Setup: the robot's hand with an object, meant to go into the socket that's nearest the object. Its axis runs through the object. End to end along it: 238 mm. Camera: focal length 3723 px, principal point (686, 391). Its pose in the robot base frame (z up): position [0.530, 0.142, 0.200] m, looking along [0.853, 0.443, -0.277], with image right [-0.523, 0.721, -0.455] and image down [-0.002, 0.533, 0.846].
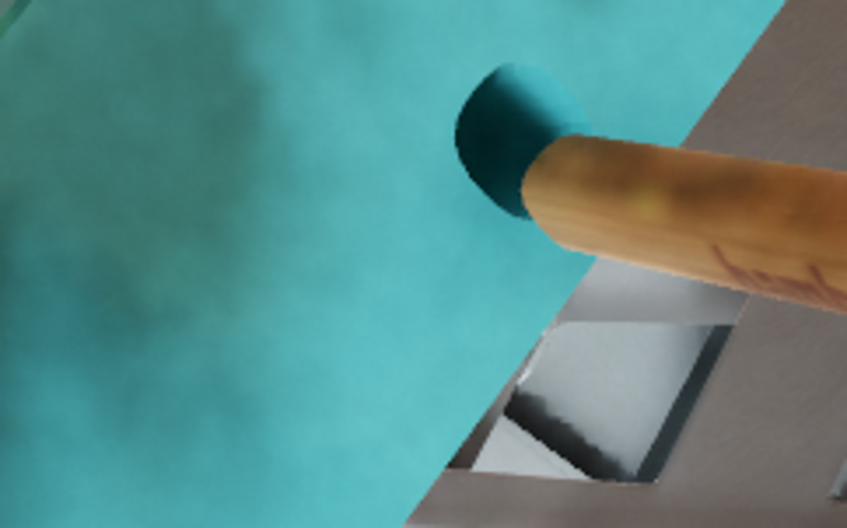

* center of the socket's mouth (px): (525, 140)
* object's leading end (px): (568, 191)
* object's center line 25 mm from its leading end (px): (736, 223)
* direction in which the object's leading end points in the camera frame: [-0.42, -0.12, 0.90]
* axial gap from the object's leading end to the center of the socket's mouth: 11 mm
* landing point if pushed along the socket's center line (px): (489, 198)

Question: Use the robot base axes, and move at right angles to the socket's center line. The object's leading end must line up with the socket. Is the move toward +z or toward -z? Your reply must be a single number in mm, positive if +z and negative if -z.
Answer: -5

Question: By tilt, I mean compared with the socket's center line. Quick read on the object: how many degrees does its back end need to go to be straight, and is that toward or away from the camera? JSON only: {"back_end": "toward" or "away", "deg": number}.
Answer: {"back_end": "away", "deg": 7.0}

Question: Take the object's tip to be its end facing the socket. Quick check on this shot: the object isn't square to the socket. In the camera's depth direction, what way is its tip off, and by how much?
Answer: Away from the camera, 7.0°

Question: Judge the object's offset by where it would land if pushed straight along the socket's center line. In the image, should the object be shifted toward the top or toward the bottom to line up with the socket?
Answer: Toward the top

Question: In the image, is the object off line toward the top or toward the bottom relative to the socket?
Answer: Toward the bottom

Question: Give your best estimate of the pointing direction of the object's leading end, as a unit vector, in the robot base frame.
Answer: [0.99, 0.03, -0.16]

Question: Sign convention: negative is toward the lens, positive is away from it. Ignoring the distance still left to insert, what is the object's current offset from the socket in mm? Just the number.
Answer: -3

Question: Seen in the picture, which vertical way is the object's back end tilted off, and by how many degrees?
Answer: Down, 6.2°

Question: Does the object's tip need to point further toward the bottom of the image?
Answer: Yes

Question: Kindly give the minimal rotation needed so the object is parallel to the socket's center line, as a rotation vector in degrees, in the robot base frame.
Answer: [0, -9, -2]
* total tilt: 9.4°
